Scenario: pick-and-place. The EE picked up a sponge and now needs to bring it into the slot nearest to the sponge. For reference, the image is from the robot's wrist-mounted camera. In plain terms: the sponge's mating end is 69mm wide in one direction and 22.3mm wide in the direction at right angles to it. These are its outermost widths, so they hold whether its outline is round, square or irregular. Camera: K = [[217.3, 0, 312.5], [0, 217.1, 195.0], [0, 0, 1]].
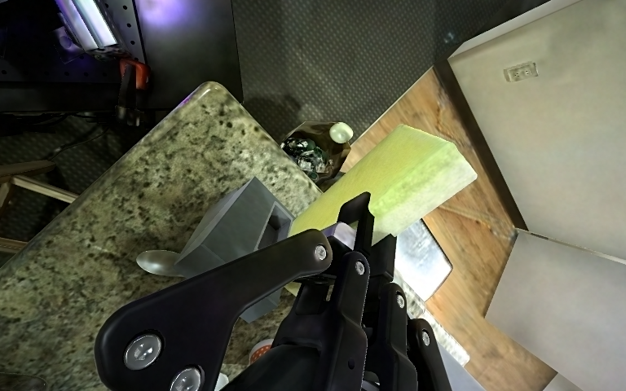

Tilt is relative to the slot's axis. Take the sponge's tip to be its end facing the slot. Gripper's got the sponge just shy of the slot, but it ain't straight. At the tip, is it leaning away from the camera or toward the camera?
Away
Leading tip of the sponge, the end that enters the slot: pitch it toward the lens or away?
Toward the lens
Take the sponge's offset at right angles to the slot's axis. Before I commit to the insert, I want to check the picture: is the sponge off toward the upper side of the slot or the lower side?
It's off toward the lower side in the picture.
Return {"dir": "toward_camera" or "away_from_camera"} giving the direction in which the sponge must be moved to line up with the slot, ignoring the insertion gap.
{"dir": "away_from_camera"}
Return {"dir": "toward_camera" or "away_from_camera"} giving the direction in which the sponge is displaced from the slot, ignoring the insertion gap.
{"dir": "toward_camera"}
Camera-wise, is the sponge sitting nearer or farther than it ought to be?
nearer
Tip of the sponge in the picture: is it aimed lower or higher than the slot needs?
lower
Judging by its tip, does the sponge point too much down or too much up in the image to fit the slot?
down
